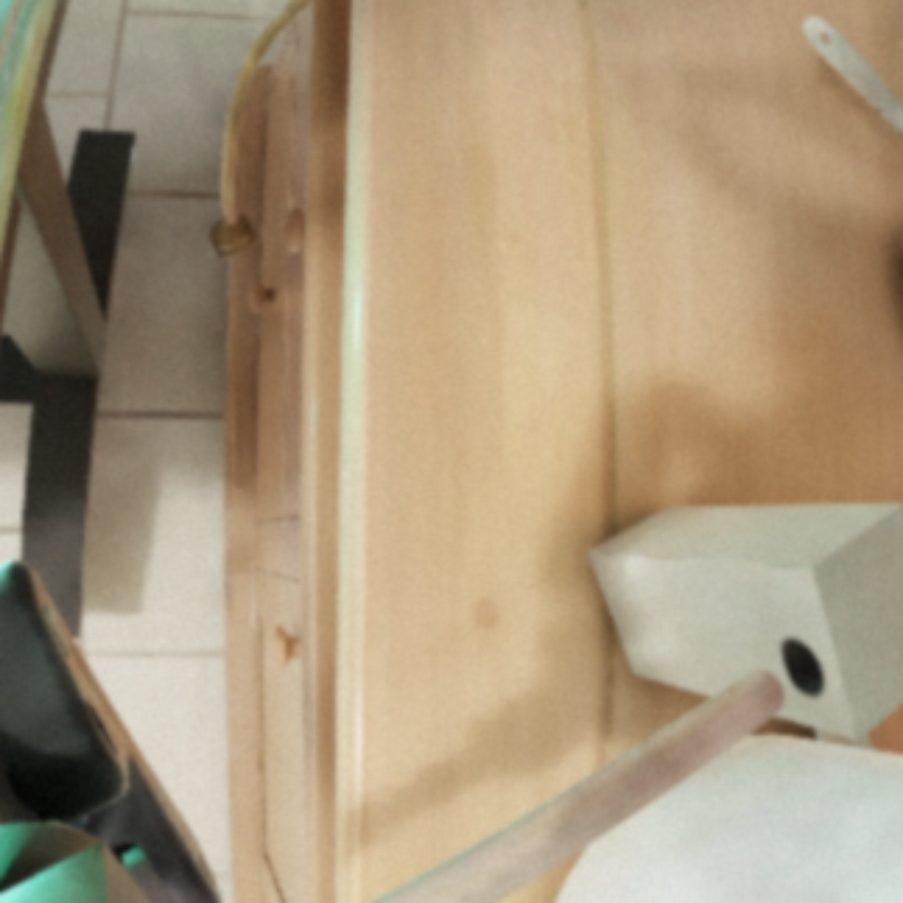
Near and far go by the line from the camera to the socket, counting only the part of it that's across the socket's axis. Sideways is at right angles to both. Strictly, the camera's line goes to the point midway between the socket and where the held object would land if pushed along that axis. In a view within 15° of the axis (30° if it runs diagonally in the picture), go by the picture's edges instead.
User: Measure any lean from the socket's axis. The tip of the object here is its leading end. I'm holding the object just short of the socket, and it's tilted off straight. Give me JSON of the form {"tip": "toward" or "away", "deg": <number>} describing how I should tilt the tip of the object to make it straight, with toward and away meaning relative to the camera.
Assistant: {"tip": "toward", "deg": 4.5}

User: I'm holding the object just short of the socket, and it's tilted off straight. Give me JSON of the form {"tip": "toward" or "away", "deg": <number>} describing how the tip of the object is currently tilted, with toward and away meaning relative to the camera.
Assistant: {"tip": "away", "deg": 4.5}
